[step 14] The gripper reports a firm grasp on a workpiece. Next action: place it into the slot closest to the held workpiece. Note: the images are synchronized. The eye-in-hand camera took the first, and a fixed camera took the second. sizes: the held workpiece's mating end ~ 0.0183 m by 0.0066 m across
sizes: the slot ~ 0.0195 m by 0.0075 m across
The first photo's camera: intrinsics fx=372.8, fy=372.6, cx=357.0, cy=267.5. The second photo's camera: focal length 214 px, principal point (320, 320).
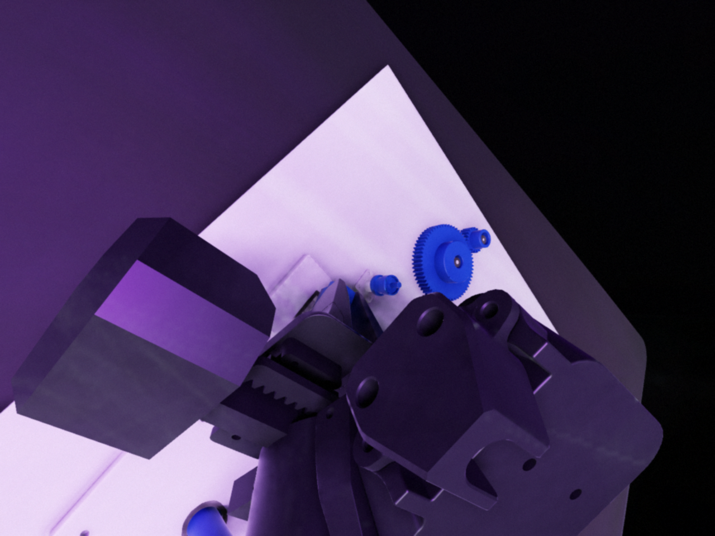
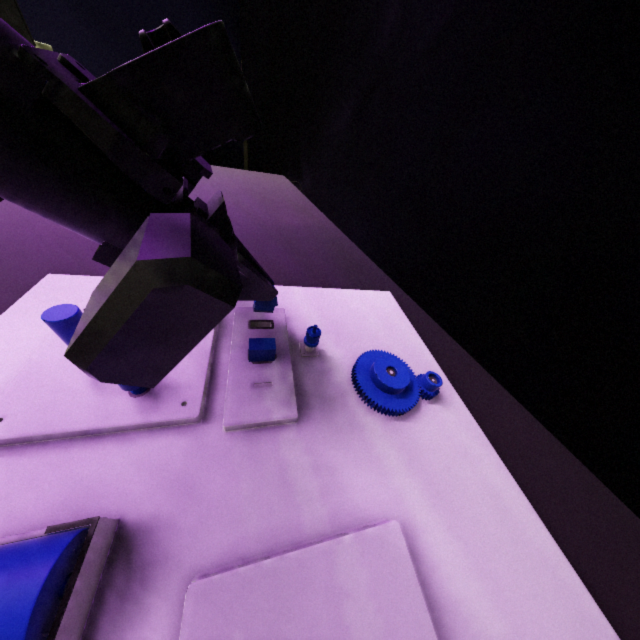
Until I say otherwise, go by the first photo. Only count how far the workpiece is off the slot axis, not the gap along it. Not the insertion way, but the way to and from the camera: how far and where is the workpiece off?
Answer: 2.6 mm too close to the camera
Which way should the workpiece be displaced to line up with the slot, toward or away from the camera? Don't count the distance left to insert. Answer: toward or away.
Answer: away
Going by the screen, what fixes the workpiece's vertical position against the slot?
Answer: Bring it lower
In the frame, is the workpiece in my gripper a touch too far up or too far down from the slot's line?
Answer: up
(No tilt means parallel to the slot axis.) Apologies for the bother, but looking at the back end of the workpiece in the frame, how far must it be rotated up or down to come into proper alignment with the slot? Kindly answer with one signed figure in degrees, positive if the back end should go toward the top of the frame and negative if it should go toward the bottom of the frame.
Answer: -11°
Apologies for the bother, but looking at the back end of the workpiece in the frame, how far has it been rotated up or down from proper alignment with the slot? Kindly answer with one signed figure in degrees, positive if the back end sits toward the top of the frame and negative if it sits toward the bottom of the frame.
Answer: +11°
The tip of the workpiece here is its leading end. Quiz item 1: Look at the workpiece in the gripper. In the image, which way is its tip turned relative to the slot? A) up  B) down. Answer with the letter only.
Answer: B
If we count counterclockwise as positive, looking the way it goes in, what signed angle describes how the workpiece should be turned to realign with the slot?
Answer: -9°
